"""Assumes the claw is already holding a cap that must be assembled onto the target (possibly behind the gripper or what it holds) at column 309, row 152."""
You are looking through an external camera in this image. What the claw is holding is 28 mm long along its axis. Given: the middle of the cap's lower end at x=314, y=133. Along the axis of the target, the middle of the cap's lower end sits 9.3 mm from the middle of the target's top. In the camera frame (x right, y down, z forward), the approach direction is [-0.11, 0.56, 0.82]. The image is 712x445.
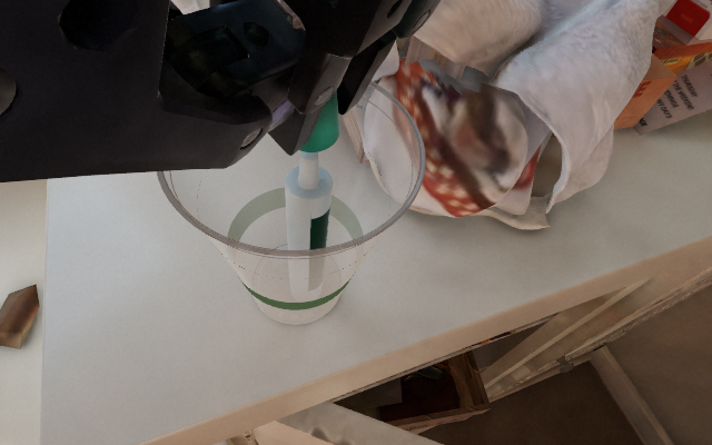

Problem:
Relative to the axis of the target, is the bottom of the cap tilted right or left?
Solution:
right
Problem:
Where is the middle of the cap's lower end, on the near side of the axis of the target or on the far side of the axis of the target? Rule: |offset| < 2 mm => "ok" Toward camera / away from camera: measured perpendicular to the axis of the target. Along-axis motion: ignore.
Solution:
ok
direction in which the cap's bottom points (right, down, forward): [0.09, 0.58, 0.81]
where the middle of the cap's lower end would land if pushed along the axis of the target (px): x=313, y=153
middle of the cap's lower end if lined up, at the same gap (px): x=310, y=132
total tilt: 12°
